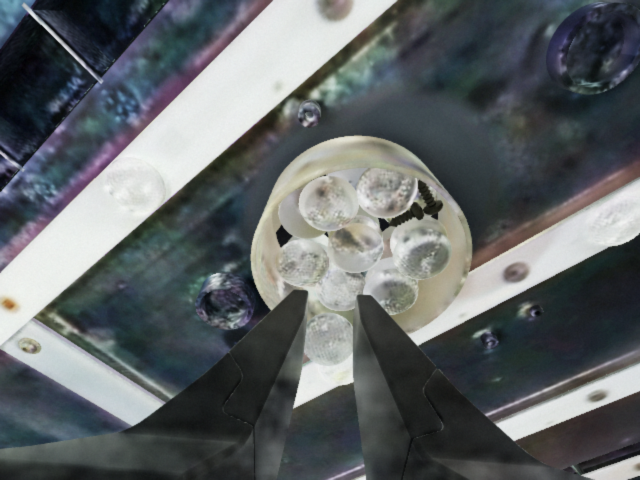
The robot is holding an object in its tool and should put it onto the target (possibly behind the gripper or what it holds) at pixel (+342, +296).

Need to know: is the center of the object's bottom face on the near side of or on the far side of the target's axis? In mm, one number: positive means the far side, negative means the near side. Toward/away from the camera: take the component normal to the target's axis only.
8.1
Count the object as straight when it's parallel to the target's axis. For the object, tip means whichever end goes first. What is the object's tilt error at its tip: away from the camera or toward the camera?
The tip is off by 22° away from the camera.
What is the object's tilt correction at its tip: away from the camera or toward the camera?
The tip needs 22° toward the camera.
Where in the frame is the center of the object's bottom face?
(328, 338)
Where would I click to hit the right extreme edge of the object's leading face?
(356, 337)
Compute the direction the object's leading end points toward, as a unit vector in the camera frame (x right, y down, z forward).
[0.01, -0.17, 0.99]
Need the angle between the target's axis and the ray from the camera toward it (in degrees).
40°
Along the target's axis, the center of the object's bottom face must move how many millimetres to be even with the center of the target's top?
8.2 mm
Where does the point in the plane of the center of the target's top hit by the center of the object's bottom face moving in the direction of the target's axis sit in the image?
(328, 318)
